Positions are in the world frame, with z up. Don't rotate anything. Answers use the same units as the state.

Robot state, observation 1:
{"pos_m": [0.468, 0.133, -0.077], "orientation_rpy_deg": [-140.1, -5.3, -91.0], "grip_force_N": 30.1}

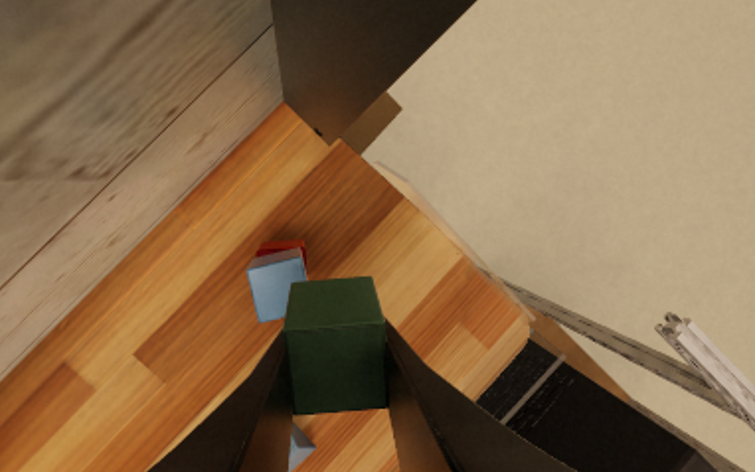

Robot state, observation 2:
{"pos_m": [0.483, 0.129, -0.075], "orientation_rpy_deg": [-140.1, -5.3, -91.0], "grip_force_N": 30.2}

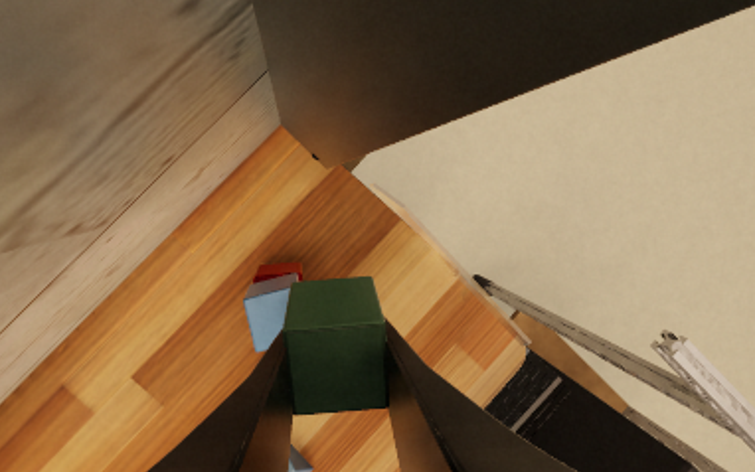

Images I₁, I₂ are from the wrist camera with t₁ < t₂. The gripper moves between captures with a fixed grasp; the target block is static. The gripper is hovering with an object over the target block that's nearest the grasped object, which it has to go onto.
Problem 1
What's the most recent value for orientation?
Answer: [-140.1, -5.3, -91.0]

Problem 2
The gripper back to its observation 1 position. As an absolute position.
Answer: [0.468, 0.133, -0.077]
